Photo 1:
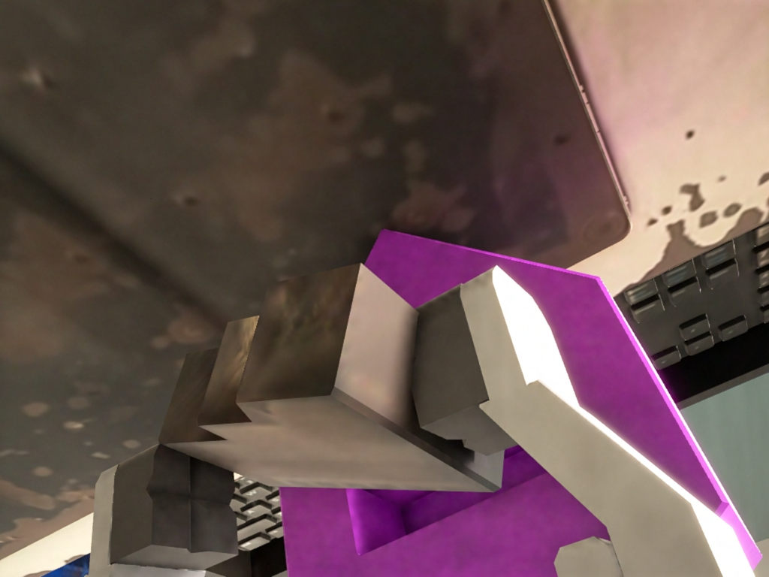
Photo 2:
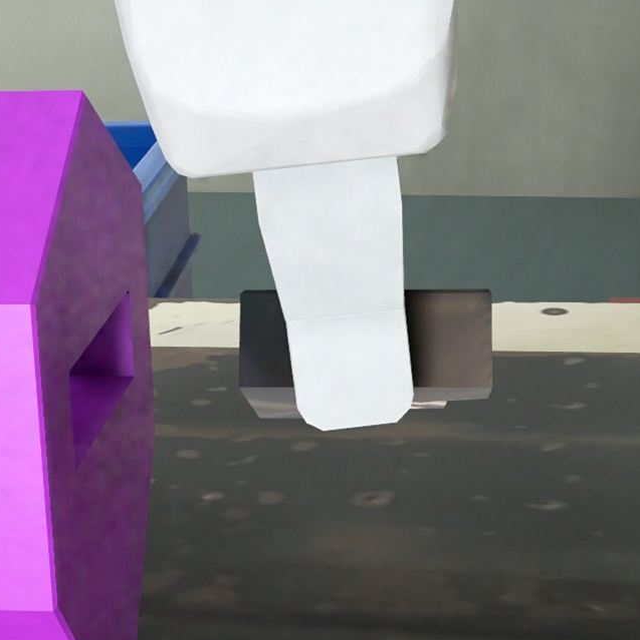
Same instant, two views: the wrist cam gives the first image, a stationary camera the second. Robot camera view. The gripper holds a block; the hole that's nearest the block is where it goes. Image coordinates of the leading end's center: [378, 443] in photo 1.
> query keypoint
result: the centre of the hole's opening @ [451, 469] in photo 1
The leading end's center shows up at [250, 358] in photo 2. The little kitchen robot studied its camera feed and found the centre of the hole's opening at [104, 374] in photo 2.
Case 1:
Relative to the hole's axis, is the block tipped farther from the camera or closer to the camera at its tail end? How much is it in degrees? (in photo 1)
farther, 3°

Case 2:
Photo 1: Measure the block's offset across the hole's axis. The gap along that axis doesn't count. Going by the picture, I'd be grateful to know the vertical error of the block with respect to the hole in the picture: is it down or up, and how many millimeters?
Down, 3 mm

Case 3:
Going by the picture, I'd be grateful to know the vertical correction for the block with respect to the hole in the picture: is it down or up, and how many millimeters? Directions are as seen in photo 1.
Up, 3 mm

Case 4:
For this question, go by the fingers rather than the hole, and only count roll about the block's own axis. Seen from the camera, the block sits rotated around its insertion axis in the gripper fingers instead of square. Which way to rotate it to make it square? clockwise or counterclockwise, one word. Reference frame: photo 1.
counterclockwise

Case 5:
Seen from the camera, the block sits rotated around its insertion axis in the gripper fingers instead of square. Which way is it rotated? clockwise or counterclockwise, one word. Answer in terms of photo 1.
clockwise

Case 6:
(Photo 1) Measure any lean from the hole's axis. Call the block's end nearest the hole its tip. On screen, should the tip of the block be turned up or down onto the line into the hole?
down

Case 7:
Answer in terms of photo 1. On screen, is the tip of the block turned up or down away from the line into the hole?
up

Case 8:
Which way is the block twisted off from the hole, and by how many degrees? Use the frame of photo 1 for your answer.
Clockwise, 25°
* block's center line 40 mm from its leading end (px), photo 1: [203, 349]
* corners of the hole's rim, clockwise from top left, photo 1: [344, 480], [548, 379], [582, 456], [357, 557]
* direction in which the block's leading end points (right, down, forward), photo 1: [0.58, 0.47, 0.67]
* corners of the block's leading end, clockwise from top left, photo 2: [239, 289], [261, 333], [259, 418], [238, 387]
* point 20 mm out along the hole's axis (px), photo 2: [217, 374]
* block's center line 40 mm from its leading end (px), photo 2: [482, 358]
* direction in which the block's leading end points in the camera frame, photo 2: [-1.00, 0.00, 0.08]
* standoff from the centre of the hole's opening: 26 mm
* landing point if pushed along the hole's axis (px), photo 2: [105, 357]
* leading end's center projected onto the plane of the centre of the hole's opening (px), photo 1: [446, 484]
